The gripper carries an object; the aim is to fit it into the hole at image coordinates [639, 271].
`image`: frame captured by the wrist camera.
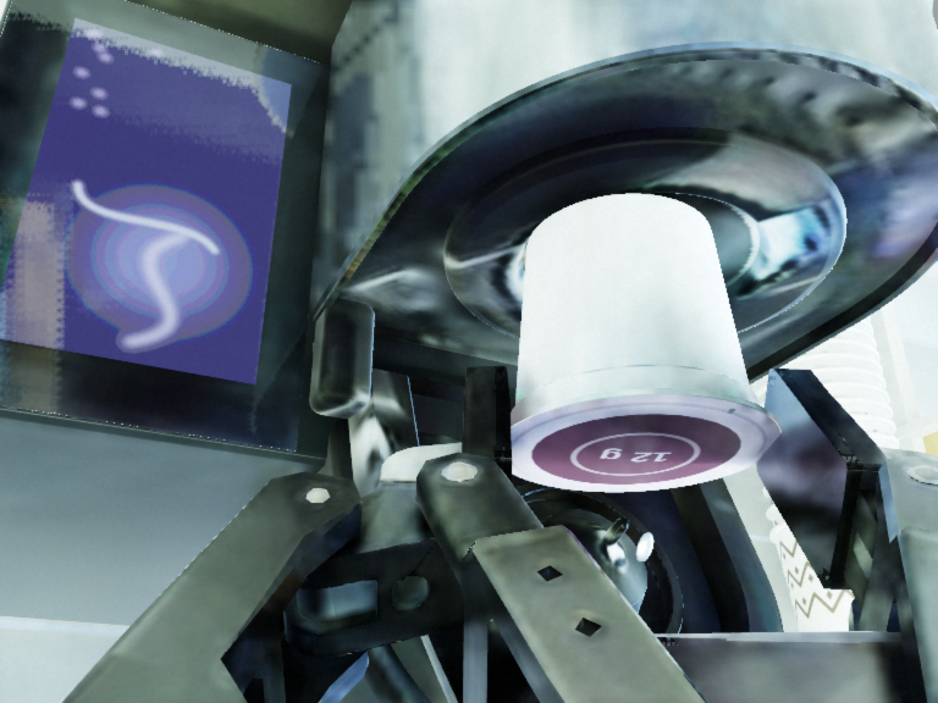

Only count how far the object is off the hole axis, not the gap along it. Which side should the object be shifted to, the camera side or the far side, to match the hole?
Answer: The far side, 15.6 mm.
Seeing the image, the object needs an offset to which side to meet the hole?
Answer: The right
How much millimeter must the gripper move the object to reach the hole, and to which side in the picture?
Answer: 3.9 mm to the right
